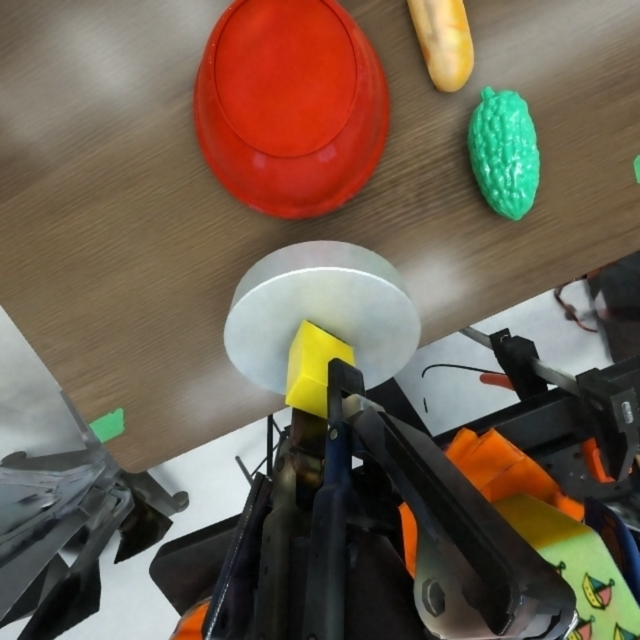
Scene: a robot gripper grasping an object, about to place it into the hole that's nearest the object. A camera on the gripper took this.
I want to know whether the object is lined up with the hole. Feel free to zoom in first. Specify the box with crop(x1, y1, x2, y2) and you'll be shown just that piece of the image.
crop(240, 290, 410, 460)
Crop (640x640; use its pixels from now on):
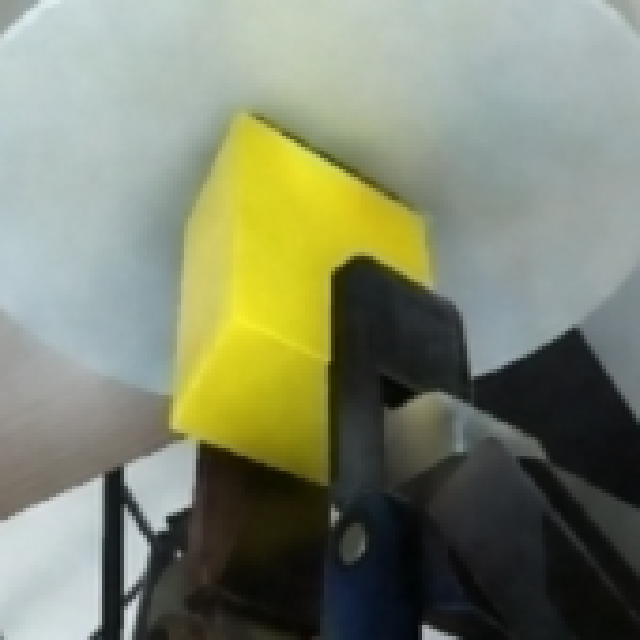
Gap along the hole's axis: 0.0022 m
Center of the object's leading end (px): [304, 220]
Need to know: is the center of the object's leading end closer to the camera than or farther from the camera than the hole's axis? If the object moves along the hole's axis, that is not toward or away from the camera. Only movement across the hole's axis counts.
Closer
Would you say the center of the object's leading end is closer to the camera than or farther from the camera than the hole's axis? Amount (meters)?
Closer, 0.0039 m
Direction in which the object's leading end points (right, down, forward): [-0.02, -0.68, 0.73]
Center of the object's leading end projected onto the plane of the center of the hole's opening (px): [303, 210]
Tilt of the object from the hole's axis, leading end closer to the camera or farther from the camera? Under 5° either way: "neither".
neither
